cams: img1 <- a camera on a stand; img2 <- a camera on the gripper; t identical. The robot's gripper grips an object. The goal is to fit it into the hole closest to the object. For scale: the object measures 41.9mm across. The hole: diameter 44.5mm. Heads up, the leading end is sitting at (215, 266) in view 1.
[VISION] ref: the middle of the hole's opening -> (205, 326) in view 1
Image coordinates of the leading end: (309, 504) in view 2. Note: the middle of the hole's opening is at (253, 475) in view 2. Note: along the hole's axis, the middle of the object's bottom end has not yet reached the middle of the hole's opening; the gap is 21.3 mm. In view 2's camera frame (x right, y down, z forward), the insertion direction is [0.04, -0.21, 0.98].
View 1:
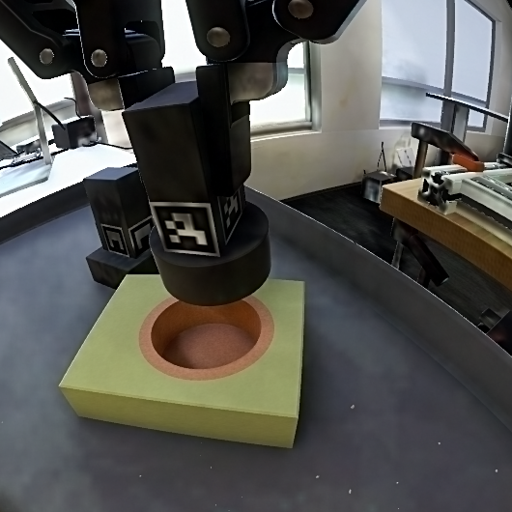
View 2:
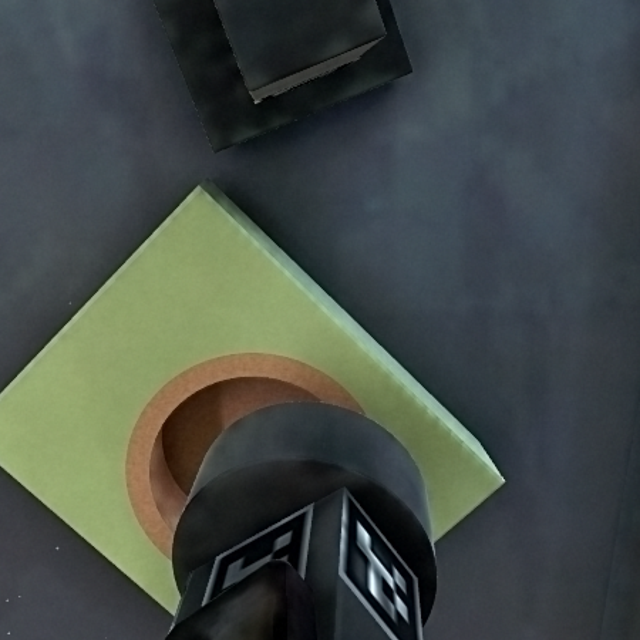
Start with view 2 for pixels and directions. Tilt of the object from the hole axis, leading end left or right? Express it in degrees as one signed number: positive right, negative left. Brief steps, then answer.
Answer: Leading end at (309, 504)
10 mm back along its center line: (305, 539)
If it were straight, that would be at (312, 534)
The difference has a component of 7.6 px left
At about 5.96 px/mm, that's 7.6 / 5.96 = 1.3 mm
Its back end leans asin(1.3 / 10) = 7° that way, so its leading end points right
Answer: 7
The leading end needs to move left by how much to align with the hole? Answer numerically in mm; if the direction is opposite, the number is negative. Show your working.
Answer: Leading end at (309, 504), hole at (253, 475)
Gap along the axis ≈ 21.3 mm
Pushed straight in, it lands at (304, 452)
Its miss has a component of 51.7 px right
Scale that way ≈ 4.73 px/mm
Offset = 51.7 / 4.73 = 10.9 mm
Answer: 10.9
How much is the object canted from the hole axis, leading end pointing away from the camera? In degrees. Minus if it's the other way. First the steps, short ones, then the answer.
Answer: If it were straight, the object would be seen about 29° from end-on
It's seen about 35° from end-on
Its back end leans 35 - 29 = 6° farther from the camera, so its leading end points closer to the camera
Answer: -6
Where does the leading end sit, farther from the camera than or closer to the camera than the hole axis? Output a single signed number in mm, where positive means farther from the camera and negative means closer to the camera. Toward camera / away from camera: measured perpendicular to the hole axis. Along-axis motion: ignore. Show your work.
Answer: View 2: leading end at (309, 504), hole at (253, 475)
View 1: leading end at (215, 266), hole at (205, 326)
Let g be the gap along the axis, d the offset away from view 2's camera, and s the offset to the right in view 2
s ≈ 10.9 mm
In view 2 it looks 4.4 mm out along the axis: 0.46 g + 0.89 d - 0.07 s = 4.4
In view 1 it looks 22.3 mm out along the axis: 0.74 g - 0.59 d + 0.31 s = 22.3
Solving: g = 21.4 mm, d = -5.3 mm
Answer: -5.3
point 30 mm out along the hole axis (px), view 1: (195, 262)
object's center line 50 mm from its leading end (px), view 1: (190, 144)
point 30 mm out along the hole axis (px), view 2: (249, 558)
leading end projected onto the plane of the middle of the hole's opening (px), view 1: (220, 309)
